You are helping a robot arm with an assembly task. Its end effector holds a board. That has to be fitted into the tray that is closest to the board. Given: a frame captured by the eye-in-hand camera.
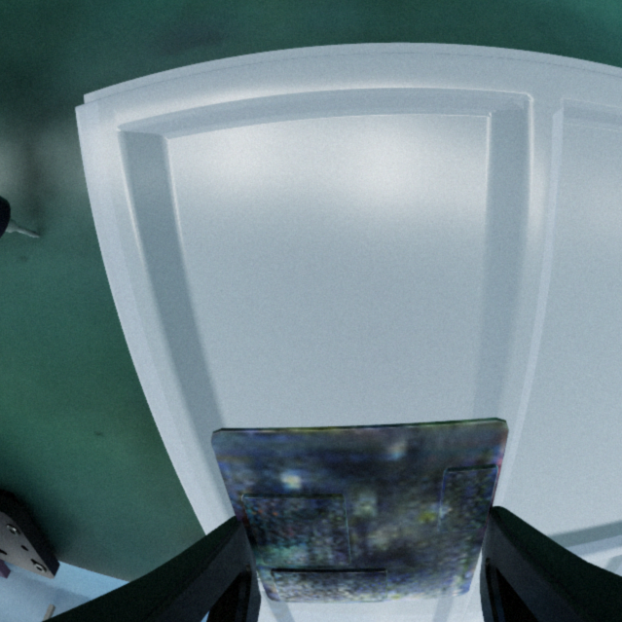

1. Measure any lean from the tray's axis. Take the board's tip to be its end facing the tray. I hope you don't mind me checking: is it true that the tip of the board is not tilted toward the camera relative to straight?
Yes
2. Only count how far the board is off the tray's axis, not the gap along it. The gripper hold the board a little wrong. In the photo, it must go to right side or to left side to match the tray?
Left side
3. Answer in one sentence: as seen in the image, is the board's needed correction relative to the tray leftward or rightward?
Its needed correction is leftward.
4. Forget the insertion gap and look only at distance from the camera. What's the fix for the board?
Move it toward the camera.
